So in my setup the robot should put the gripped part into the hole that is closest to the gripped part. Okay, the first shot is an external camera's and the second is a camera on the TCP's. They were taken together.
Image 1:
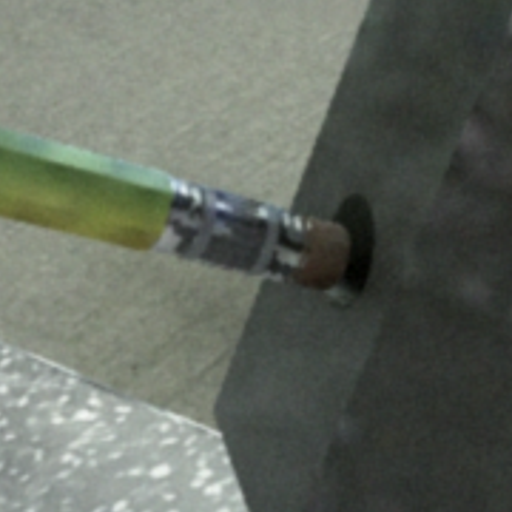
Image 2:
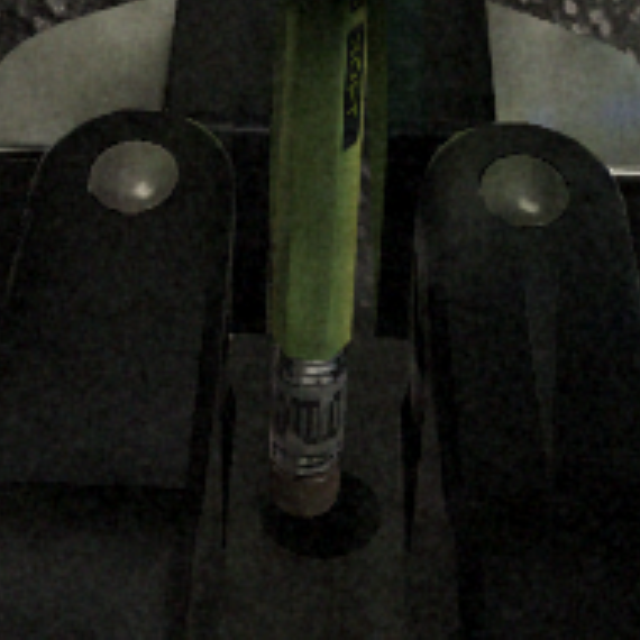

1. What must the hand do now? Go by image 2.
Swing the gripped part's back end 5° to the far side, pivoting on its leading end. Shift the gripped part 0.0017 m right. Then slide it straight in.
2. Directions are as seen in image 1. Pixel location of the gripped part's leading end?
[334, 258]
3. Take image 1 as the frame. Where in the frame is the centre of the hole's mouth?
[347, 252]
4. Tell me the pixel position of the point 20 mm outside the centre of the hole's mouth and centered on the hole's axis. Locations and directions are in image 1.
[160, 221]
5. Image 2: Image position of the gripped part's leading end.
[303, 491]
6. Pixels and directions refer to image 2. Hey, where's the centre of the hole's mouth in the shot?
[320, 510]
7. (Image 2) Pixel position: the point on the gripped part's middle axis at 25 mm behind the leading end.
[313, 286]
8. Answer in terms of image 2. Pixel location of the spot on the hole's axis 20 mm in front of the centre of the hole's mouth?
[330, 335]
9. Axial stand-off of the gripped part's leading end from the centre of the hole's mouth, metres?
0.0019 m
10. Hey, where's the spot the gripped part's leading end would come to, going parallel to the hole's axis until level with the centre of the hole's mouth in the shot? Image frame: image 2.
[302, 508]
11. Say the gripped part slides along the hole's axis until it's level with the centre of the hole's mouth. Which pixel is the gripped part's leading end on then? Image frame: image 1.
[351, 261]
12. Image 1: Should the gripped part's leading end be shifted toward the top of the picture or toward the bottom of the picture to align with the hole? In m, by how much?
0.0008 m up
